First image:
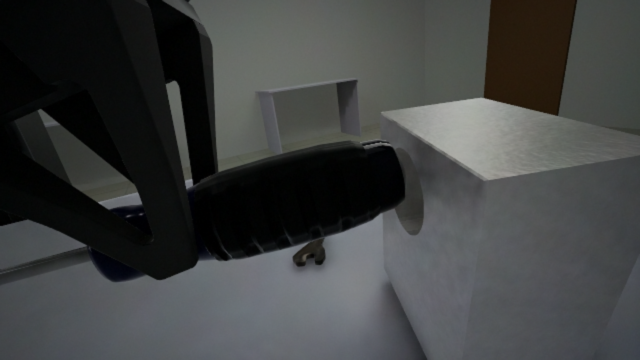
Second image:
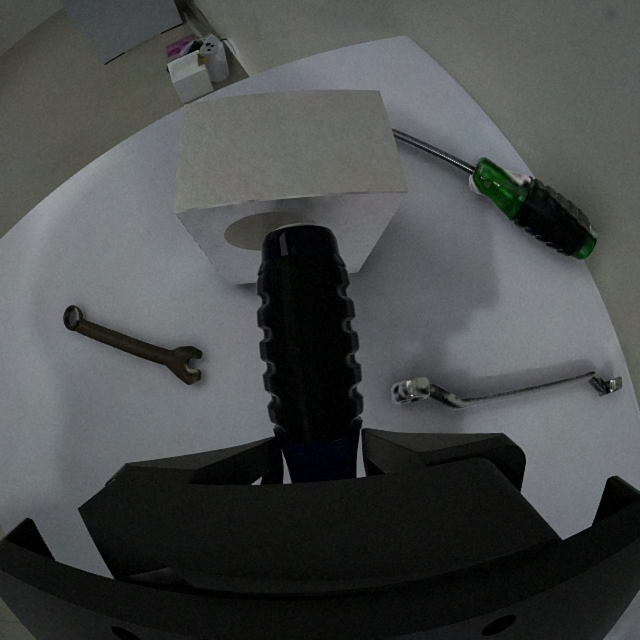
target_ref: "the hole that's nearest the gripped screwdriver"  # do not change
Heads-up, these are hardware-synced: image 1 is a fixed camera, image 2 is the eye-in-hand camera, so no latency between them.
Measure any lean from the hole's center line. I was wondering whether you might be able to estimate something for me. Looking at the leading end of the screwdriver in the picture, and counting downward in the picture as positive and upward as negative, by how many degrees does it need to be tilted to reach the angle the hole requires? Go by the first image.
+6°
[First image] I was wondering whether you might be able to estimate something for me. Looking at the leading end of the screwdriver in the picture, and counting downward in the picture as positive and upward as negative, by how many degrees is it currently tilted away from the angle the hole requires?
-6°
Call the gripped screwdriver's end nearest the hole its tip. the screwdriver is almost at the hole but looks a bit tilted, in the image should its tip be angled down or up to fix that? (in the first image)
its tip should be angled down.
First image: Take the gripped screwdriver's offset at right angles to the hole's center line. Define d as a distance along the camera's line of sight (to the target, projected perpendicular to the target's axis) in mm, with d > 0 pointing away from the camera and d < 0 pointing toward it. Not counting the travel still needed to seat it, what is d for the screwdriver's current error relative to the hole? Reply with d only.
-17
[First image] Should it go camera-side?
No.
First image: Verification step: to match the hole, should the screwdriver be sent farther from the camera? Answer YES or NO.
YES
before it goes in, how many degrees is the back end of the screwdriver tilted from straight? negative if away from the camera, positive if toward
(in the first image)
-4°
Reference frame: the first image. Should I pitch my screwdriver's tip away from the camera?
Yes.
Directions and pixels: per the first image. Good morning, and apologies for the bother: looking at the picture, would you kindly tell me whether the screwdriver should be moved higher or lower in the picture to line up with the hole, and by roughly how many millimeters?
Lower, by 9 mm
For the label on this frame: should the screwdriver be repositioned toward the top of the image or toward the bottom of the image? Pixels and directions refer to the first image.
Bottom
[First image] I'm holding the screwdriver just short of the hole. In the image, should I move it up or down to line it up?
down
